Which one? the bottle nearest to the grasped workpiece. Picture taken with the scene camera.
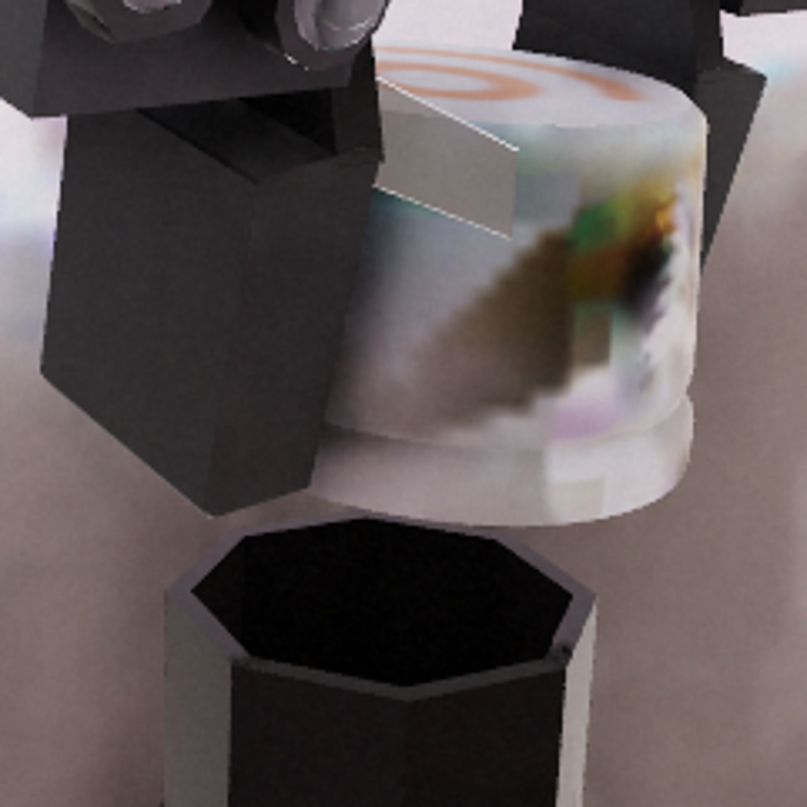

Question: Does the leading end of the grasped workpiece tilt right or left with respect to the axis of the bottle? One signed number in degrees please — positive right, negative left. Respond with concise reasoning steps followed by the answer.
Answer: Leading end at [425, 416]
20 mm back along its center line: [455, 95]
If it were straight, that would be at [441, 92]
The difference has a component of 14.2 px right
At about 17.23 px/mm, that's 14.2 / 17.23 = 0.8 mm
Its top leans asin(0.8 / 20) = 2° that way, so its leading end points left
=> -2
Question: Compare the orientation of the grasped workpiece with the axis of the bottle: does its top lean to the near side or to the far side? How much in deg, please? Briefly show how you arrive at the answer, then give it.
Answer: If it were straight, the grasped workpiece would be seen about 71° from end-on
It's seen about 69° from end-on
Its top leans 71 - 69 = 2° to the near side, so its leading end points to the far side
=> 2 degrees to the near side
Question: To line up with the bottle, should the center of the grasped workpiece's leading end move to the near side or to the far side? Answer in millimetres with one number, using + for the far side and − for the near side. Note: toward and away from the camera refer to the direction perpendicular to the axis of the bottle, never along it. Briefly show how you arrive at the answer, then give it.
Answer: Leading end at [425, 416], bottle at [385, 592]
Gap along the axis ≈ 10.5 mm
Pushed straight on, it lands at [417, 576]
Its miss has a component of 18.1 px to the far side
Scale that way ≈ 6.87 px/mm
Offset = 18.1 / 6.87 = 2.6 mm
=> -2.6
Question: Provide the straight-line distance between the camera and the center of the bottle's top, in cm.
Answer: 10.7 cm
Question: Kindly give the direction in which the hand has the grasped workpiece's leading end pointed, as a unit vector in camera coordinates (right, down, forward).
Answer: [-0.06, 0.96, 0.26]
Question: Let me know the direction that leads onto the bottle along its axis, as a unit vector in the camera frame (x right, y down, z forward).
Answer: [-0.02, 0.97, 0.23]
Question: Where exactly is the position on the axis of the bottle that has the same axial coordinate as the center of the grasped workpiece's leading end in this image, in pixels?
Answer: [392, 429]
